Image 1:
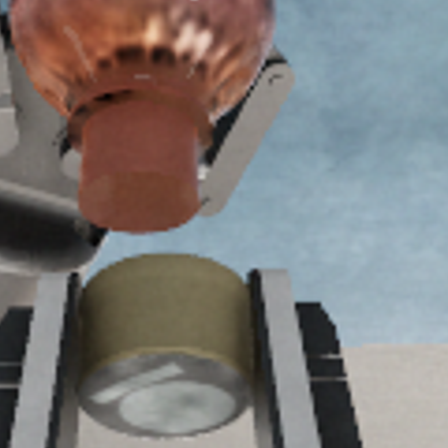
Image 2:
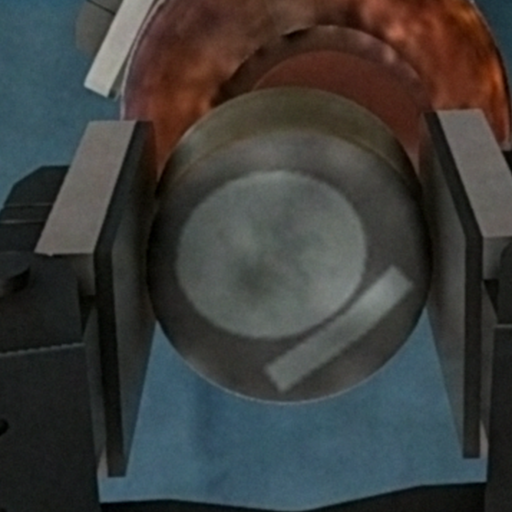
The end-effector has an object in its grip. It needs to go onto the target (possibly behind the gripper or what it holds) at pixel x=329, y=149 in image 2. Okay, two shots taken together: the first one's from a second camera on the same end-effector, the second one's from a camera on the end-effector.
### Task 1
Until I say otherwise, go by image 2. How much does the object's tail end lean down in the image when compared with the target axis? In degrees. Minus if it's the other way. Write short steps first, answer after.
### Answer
Leading end at (289, 219)
10 mm back along its center line: (290, 246)
If it were straight, that would be at (290, 232)
The difference has a component of 13.4 px down in the image
At about 9.41 px/mm, that's 13.4 / 9.41 = 1.4 mm
Its tail end leans asin(1.4 / 10) = 8° that way, so its leading end points up in the image
=> 8

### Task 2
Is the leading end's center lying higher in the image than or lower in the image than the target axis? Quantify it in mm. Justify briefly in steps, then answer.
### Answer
Leading end at (289, 219), target at (329, 149)
Gap along the axis ≈ 22.7 mm
Pushed straight on, it lands at (287, 193)
Its miss has a component of 43.4 px down in the image
Scale that way ≈ 7.7 px/mm
Offset = 43.4 / 7.7 = 5.6 mm
=> 5.6 mm lower

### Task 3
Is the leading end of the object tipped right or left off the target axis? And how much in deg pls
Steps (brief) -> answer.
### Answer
Leading end at (289, 219)
10 mm back along its center line: (290, 246)
If it were straight, that would be at (290, 232)
The difference has a component of 0.2 px right
At about 9.41 px/mm, that's 0.2 / 9.41 = 0.0 mm
Its tail end leans asin(0.0 / 10) = 0° that way
=> 0°

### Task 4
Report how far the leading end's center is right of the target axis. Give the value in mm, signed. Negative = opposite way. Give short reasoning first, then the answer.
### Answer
Leading end at (289, 219), target at (329, 149)
Gap along the axis ≈ 22.7 mm
Pushed straight on, it lands at (287, 193)
Its miss has a component of 41.5 px left
Scale that way ≈ 7.69 px/mm
Offset = 41.5 / 7.69 = 5.4 mm
=> -5.4

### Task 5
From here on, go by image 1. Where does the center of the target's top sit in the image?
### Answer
(139, 204)

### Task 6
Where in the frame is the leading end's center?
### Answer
(165, 302)

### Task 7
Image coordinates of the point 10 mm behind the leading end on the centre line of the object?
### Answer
(165, 355)

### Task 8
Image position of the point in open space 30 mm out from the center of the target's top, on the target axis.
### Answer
(134, 355)

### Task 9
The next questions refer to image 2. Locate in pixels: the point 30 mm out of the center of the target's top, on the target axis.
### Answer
(339, 176)

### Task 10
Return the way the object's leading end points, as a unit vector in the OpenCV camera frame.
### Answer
[-0.09, -0.14, 0.99]

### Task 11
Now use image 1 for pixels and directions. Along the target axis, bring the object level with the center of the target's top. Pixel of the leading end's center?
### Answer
(166, 190)
